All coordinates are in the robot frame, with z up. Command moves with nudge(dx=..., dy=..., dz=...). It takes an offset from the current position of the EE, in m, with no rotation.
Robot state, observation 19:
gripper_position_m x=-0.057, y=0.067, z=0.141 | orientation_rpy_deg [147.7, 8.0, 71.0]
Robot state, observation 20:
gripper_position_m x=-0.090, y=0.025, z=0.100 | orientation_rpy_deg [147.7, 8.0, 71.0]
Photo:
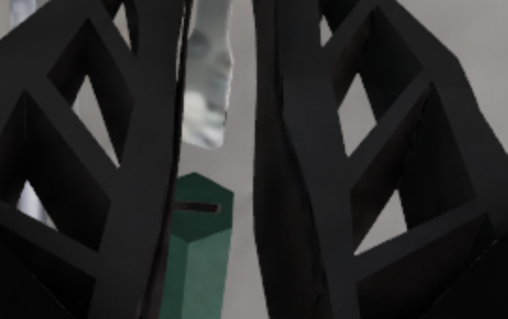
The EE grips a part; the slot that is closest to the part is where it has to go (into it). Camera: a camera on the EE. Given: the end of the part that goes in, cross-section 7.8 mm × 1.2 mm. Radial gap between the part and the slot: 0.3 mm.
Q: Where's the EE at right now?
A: x=-0.090, y=0.025, z=0.100

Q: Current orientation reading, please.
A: [147.7, 8.0, 71.0]

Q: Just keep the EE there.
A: nudge(dx=0.000, dy=0.000, dz=0.000)

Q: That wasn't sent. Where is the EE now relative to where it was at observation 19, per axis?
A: x=-0.033, y=-0.042, z=-0.041
